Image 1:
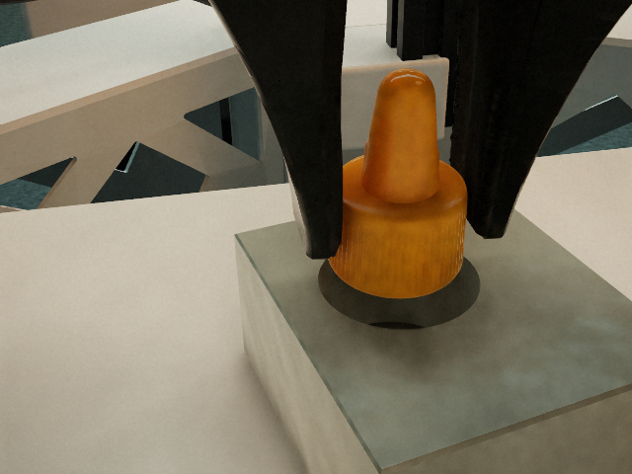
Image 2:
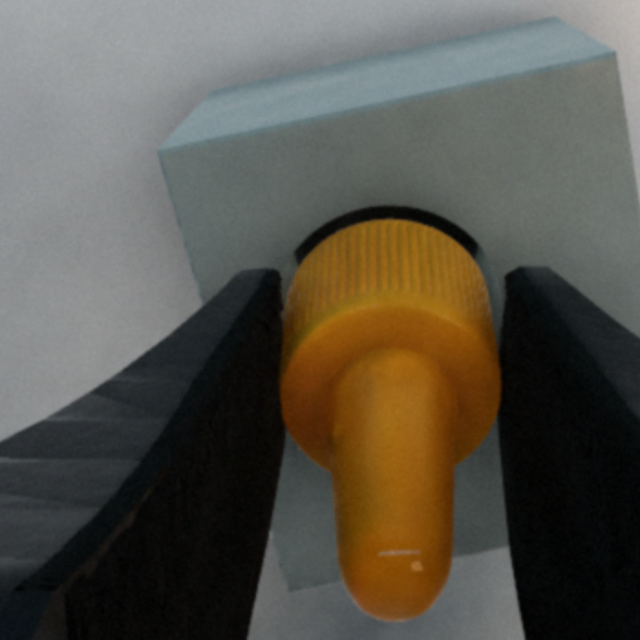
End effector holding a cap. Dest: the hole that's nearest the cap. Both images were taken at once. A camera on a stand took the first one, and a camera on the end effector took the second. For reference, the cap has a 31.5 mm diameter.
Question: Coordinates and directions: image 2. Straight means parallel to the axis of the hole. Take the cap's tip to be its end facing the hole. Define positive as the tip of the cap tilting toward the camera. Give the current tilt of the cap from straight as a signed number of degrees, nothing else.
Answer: 5
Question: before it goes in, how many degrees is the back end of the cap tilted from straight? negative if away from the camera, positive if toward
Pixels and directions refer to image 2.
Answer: -5°
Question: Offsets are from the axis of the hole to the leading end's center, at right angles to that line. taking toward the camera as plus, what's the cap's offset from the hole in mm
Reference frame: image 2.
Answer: +4 mm
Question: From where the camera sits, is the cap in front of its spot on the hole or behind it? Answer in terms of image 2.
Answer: in front
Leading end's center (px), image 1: (394, 254)
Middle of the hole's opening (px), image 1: (398, 278)
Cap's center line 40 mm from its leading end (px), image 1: (405, 99)
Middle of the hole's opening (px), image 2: (388, 312)
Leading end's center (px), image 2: (388, 306)
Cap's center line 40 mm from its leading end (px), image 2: (394, 544)
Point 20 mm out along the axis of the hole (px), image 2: (391, 393)
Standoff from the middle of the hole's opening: 4 mm
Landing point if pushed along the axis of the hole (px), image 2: (387, 292)
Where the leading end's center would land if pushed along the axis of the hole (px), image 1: (393, 269)
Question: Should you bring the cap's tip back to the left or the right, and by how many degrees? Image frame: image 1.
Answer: The right, 2°
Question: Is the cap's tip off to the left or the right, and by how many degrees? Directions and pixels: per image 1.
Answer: The left, 2°
